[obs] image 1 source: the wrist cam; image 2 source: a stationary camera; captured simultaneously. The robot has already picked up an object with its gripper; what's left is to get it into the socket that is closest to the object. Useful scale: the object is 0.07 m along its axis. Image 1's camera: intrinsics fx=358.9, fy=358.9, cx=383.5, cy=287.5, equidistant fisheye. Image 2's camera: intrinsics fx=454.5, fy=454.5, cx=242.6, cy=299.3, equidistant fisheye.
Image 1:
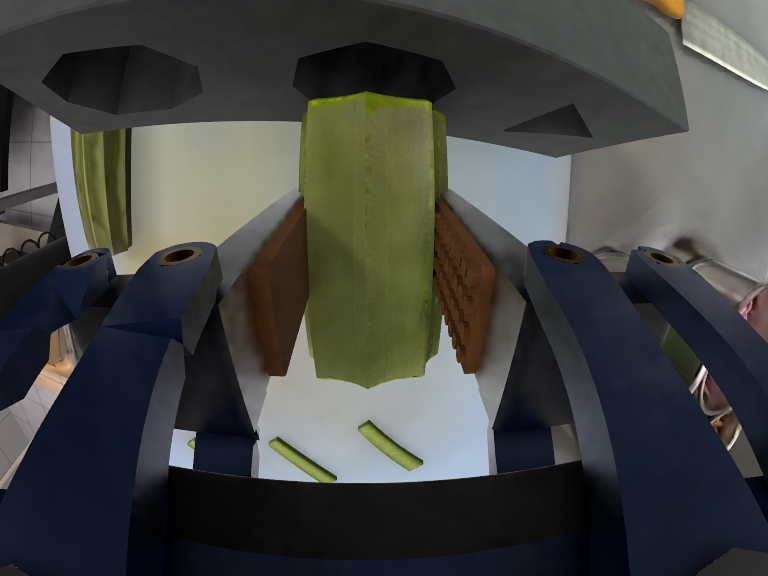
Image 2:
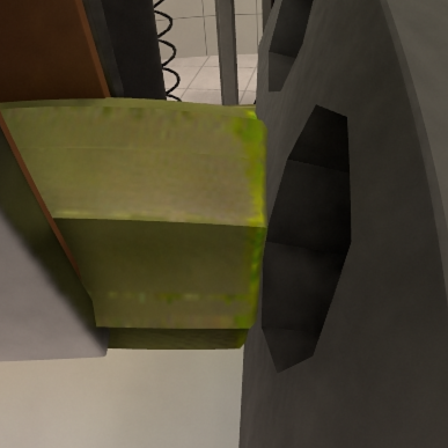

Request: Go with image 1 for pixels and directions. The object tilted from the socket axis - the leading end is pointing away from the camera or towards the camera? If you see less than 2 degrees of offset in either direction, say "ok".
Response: towards

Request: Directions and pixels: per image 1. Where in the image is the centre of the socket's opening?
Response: [370, 84]

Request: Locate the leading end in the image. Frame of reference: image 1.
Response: [370, 110]

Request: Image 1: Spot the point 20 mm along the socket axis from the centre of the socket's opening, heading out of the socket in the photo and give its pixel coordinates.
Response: [369, 153]

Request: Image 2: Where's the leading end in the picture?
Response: [252, 227]

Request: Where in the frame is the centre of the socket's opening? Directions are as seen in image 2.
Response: [296, 235]

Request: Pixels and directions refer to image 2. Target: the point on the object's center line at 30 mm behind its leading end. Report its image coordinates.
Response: [72, 219]

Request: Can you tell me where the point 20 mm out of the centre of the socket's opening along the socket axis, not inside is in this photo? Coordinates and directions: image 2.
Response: [178, 216]

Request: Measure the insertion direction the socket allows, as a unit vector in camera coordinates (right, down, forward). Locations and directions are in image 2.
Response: [0.97, 0.13, 0.20]

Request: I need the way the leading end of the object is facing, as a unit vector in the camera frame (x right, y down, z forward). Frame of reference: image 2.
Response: [0.99, 0.05, 0.10]

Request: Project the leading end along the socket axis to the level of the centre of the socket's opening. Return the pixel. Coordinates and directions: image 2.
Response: [296, 235]

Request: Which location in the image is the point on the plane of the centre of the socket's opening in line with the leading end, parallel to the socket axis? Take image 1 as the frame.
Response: [370, 84]
